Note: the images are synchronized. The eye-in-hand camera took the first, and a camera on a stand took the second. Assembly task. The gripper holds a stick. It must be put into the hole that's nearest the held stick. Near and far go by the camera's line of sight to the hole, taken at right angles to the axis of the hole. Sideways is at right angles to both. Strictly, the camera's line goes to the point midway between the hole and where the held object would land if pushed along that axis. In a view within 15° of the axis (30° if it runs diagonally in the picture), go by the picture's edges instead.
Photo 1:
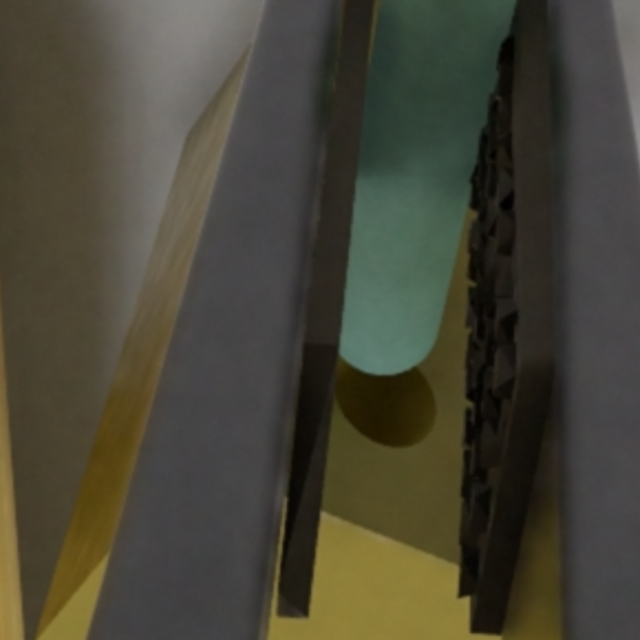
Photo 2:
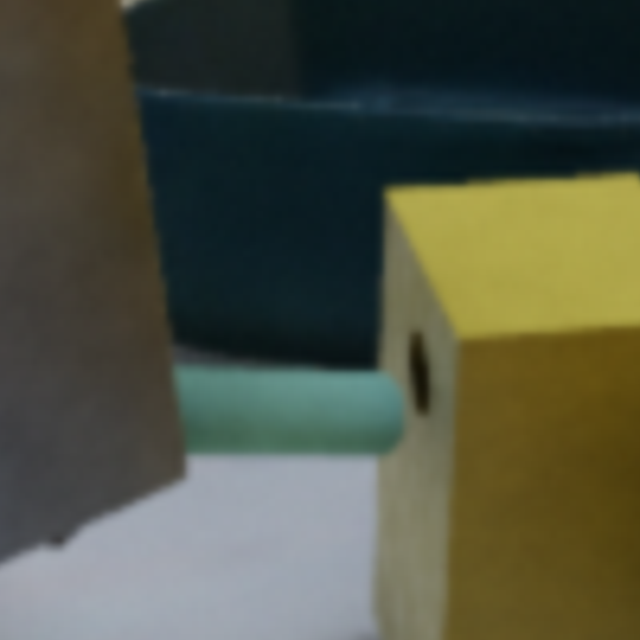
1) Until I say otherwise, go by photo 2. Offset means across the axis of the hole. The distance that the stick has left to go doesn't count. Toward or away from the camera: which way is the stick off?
Toward the camera
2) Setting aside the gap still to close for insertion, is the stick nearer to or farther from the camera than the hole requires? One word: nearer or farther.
nearer
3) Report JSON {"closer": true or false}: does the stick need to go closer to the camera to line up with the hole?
{"closer": false}
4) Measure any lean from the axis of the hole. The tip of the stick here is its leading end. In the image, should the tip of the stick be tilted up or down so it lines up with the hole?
up
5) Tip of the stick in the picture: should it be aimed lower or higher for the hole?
higher
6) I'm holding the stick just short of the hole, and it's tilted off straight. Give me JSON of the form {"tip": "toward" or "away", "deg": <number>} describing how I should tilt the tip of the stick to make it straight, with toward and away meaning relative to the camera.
{"tip": "toward", "deg": 27.0}
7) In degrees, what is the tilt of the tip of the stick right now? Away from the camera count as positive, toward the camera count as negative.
+27.0°
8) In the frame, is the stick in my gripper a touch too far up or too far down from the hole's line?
down
